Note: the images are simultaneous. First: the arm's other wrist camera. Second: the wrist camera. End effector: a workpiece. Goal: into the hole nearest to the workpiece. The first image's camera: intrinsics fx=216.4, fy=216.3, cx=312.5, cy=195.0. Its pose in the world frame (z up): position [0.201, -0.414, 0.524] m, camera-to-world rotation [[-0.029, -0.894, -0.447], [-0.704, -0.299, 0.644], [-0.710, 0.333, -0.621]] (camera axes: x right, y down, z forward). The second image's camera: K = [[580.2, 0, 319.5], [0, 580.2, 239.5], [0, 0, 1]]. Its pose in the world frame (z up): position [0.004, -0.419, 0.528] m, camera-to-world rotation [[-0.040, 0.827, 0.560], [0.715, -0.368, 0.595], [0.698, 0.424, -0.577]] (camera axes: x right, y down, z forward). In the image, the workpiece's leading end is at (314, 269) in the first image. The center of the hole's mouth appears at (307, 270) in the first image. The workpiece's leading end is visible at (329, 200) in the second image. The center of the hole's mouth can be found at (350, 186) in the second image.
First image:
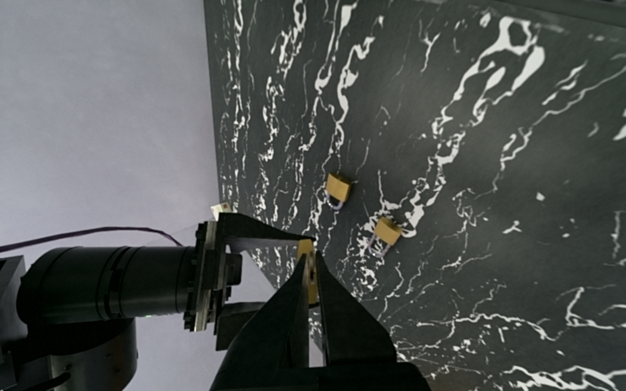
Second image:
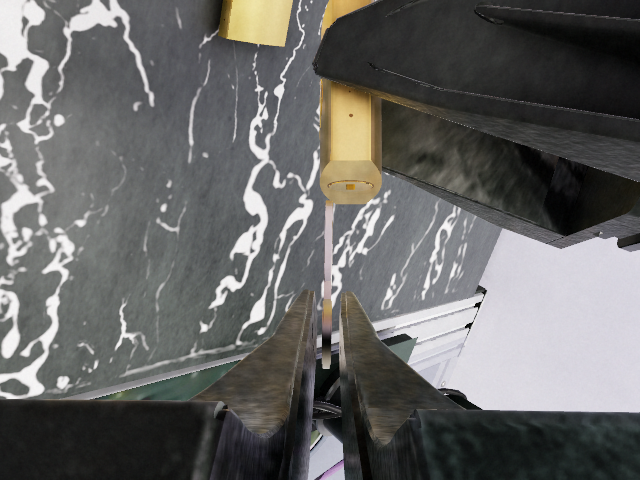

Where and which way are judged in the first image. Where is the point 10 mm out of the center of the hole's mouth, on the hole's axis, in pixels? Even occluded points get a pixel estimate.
(306, 269)

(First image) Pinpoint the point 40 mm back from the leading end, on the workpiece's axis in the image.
(311, 267)

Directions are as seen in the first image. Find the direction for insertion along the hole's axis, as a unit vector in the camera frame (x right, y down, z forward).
[0.05, 0.37, 0.93]

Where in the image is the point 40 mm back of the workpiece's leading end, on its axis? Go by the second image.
(326, 361)

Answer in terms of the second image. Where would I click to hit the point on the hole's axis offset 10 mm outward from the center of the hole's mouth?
(350, 225)

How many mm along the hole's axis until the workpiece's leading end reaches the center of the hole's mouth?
3.6 mm

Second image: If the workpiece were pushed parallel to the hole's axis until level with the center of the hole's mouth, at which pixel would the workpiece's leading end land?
(329, 186)

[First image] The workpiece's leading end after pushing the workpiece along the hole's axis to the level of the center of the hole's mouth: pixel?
(314, 269)

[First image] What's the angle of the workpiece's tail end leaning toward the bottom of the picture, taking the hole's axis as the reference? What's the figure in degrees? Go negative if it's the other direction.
1

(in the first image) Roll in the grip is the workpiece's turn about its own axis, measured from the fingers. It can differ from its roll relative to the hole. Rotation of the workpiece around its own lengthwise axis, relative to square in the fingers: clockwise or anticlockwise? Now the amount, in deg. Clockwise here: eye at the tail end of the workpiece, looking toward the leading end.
Can't tell exactly from this view: somewhere between 6° clockwise and 27° anticlockwise. A closer look or another angle would help.

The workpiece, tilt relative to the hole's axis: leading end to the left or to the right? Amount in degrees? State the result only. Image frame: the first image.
Left, 1°

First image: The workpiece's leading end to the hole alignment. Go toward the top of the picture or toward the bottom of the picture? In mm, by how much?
Down, 0.4 mm

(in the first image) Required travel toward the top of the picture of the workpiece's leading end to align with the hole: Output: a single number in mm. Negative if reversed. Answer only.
-0.4

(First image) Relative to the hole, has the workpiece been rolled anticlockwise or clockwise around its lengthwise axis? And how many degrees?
Can't tell exactly from this view: somewhere between 19° clockwise and 14° anticlockwise. I'd look again from closer, or from another side.
